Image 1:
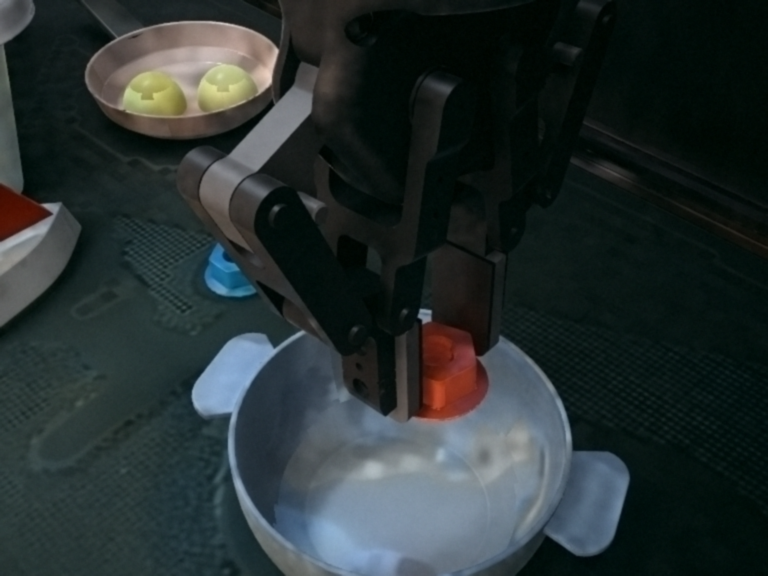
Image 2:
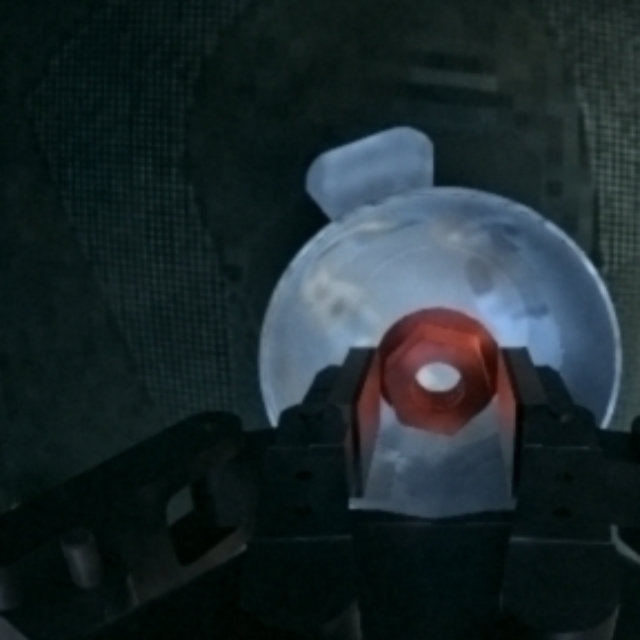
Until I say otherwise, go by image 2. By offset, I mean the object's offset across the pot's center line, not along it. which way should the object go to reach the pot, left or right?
right
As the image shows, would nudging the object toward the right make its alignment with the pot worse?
No
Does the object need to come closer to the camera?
No.
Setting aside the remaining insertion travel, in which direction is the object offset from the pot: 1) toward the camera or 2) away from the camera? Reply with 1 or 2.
1
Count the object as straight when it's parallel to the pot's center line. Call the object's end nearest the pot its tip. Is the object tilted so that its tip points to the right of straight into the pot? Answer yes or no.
yes
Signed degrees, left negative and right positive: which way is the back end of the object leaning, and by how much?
-2°
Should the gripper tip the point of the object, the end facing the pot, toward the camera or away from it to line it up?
Away from it
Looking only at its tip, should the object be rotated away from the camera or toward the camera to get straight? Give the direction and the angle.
Away from the camera, 4°
